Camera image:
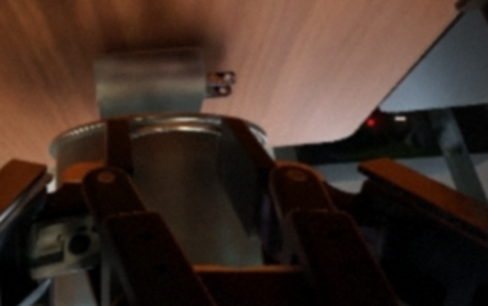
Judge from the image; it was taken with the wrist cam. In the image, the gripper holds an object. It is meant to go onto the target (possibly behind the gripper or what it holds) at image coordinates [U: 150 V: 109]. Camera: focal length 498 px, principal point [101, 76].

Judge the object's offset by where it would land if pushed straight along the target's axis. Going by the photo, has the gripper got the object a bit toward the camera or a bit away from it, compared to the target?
A bit away from the camera, 6 mm.

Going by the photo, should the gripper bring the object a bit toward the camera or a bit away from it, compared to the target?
A bit toward the camera, 6 mm.

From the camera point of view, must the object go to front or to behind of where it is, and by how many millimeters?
To front, 6 mm

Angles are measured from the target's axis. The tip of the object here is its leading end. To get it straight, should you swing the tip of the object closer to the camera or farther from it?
farther

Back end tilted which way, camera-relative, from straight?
Away from the camera.

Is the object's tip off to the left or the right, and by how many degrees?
The right, 2°

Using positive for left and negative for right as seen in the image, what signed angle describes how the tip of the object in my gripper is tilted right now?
-2°

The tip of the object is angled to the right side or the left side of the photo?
It is angled to the right side.
